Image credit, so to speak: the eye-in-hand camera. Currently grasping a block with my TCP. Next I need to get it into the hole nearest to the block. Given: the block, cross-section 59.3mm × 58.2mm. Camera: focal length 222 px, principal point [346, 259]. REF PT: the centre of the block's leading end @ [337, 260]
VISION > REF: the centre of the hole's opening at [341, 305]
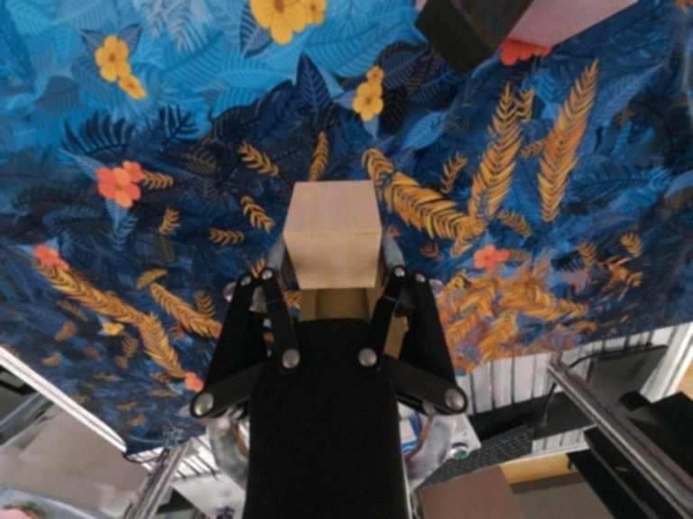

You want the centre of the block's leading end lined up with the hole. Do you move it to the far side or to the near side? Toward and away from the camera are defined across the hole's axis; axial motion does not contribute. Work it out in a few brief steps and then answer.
Leading end at [337, 260], hole at [341, 305]
Gap along the axis ≈ 69.6 mm
Pushed straight in, it lands at [340, 300]
Its miss has a component of 4.5 px to the far side
Scale that way ≈ 0.8 px/mm
Offset = 4.5 / 0.8 = 5.6 mm
Final answer: Near side

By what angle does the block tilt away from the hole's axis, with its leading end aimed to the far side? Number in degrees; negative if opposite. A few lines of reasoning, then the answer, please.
Leading end at [337, 260]
50 mm back along its center line: [334, 215]
If it were straight, that would be at [334, 215]
The difference has a component of 0.3 px to the far side
At about 0.88 px/mm, that's 0.3 / 0.88 = 0.3 mm
Its rear end leans asin(0.3 / 50) = 0° that way
Final answer: 0

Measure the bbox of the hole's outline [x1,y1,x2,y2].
[312, 281, 373, 333]

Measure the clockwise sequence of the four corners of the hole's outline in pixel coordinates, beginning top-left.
[315, 283], [366, 281], [373, 330], [312, 333]

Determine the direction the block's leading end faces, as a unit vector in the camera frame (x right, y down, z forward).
[0.02, 0.65, 0.76]

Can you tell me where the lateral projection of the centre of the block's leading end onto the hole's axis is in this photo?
[339, 265]
